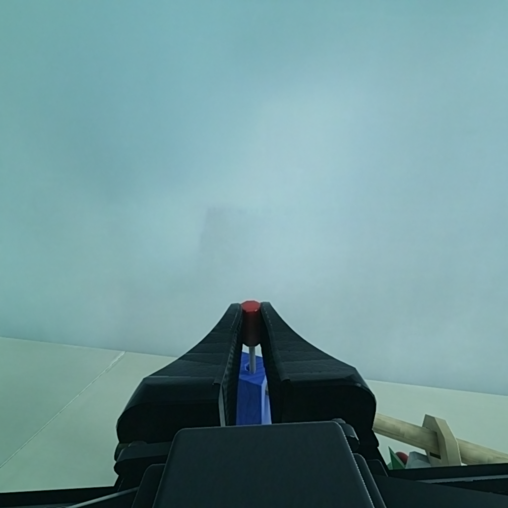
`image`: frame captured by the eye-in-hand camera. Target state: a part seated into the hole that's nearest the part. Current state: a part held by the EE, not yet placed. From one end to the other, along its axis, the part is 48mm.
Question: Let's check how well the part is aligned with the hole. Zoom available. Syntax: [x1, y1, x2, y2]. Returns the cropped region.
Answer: [200, 330, 300, 430]
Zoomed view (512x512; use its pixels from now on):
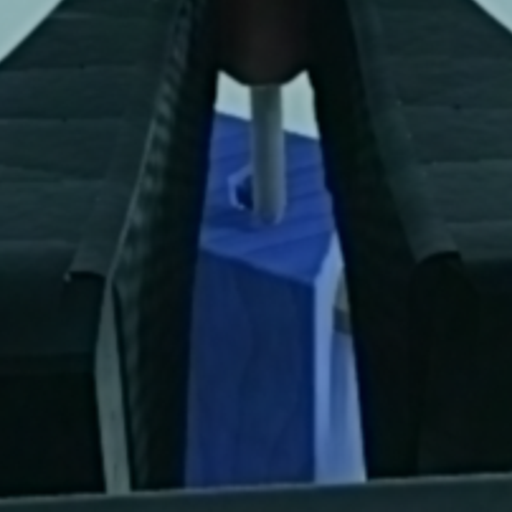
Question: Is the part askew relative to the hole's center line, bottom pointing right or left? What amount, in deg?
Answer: 1 degree right
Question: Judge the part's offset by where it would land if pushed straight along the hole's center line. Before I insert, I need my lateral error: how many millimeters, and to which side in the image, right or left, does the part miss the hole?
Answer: 1.6 mm, right
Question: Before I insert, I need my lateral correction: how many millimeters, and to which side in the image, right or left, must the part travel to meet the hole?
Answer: 1.6 mm, left
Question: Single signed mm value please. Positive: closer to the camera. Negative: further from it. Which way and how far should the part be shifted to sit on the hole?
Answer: -6.5
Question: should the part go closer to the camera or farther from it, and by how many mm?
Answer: farther from the camera, 6.5 mm
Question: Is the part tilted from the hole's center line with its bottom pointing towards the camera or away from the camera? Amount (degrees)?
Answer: 1 degree towards
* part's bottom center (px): (269, 220)
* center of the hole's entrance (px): (257, 186)
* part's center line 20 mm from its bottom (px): (265, 83)
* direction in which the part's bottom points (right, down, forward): [0.03, 0.97, 0.23]
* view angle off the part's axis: 45 degrees
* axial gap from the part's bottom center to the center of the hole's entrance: 1.2 mm
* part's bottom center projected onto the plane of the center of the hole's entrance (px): (270, 228)
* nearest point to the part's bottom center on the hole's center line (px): (256, 178)
